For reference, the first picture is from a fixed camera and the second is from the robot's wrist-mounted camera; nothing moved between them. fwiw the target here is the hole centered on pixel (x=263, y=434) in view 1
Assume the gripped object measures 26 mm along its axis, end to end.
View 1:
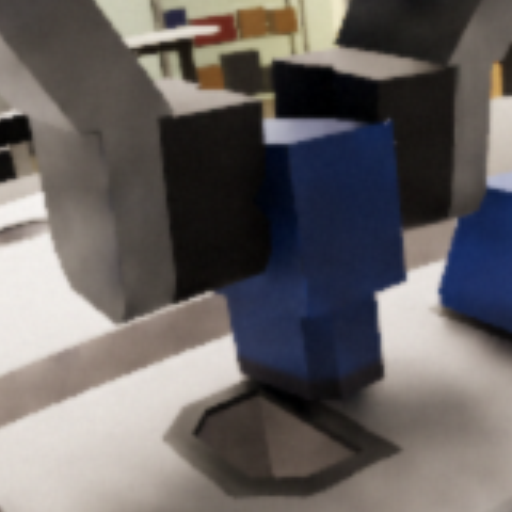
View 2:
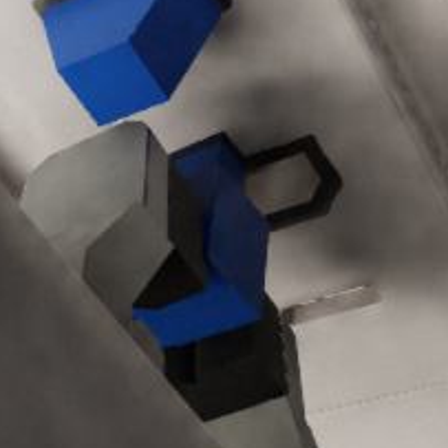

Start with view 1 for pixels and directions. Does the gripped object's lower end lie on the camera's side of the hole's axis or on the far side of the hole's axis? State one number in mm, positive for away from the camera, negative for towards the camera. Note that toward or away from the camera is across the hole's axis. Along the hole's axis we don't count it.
10.3
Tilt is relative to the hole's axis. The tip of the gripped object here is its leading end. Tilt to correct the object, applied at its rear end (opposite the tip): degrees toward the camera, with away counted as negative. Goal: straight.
2°
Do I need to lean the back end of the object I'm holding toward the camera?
Yes.
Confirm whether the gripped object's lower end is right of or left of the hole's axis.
Right
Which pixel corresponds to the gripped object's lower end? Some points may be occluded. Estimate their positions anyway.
(303, 372)
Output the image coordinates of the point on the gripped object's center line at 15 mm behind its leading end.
(284, 236)
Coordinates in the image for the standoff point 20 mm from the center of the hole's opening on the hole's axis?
(230, 234)
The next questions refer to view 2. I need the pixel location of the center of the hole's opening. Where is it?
(261, 194)
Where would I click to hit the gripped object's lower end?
(191, 169)
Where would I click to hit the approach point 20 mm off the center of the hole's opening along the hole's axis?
(256, 301)
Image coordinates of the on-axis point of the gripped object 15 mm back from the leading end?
(176, 246)
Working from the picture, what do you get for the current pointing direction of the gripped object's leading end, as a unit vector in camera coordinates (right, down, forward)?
[0.12, -0.59, 0.80]
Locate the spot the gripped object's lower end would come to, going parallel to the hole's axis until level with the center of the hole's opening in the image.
(192, 165)
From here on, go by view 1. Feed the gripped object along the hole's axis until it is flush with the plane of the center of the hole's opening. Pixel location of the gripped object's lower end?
(304, 380)
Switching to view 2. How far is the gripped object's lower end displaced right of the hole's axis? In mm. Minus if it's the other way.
-10.5
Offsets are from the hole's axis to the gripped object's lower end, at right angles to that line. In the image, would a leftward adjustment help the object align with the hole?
No
